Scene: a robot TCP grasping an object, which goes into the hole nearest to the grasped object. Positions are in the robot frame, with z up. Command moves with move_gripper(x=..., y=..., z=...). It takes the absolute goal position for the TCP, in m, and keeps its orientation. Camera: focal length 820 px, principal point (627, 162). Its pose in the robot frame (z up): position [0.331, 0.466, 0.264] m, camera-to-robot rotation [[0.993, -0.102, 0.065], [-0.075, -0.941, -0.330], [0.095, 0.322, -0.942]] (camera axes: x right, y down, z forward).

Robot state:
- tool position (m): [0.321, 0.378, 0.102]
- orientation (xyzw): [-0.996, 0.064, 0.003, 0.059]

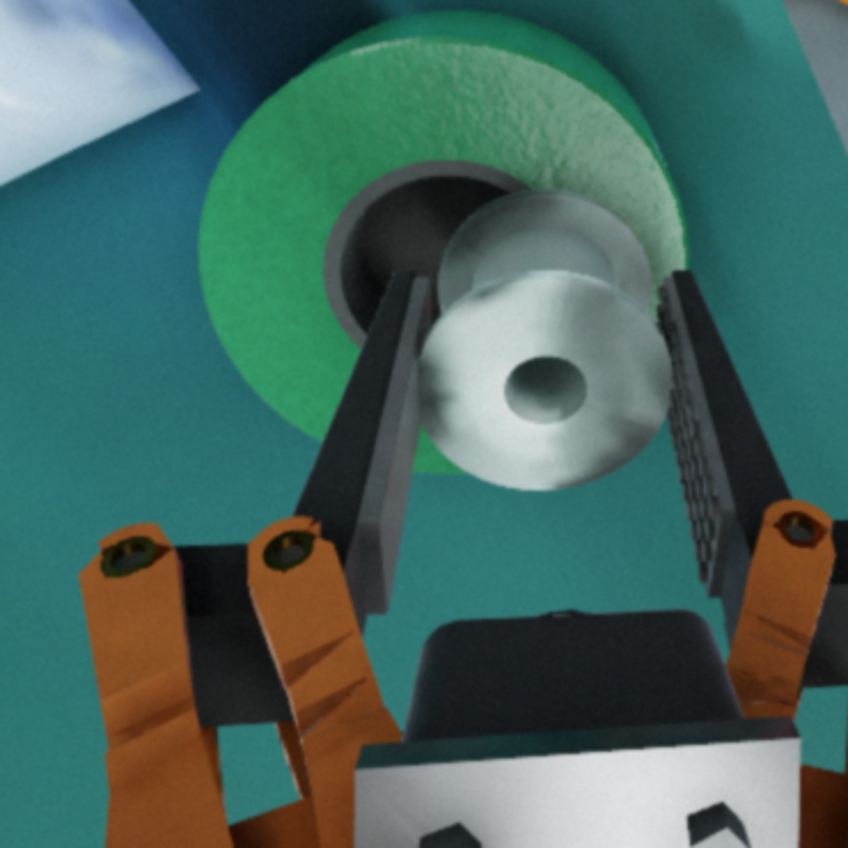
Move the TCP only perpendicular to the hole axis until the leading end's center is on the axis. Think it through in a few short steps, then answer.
Now at [0.321, 0.378, 0.102]
Move by [-0.022, 0.003, 0.000]
x: 0.321 - 0.022 = 0.299
y: 0.378 + 0.003 = 0.381
z: 0.102 + 0.000 = 0.102
=> move_gripper(x=0.299, y=0.381, z=0.102)
